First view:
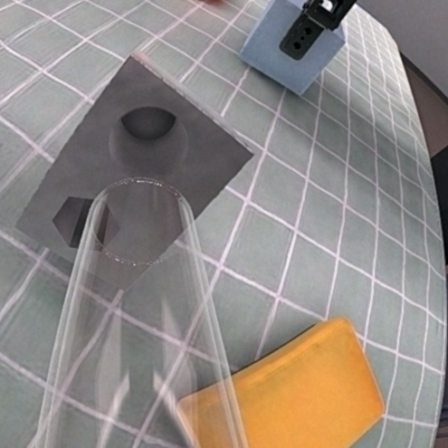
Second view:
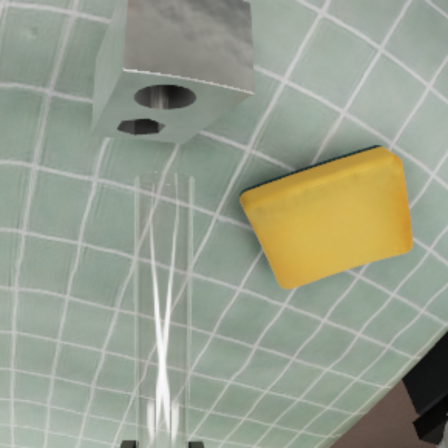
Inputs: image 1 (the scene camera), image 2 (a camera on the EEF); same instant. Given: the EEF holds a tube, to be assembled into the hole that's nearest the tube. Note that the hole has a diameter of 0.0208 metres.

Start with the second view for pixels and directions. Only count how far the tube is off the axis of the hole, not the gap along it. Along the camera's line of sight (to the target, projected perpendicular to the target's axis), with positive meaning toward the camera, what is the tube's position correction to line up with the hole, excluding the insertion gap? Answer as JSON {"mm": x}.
{"mm": 6}
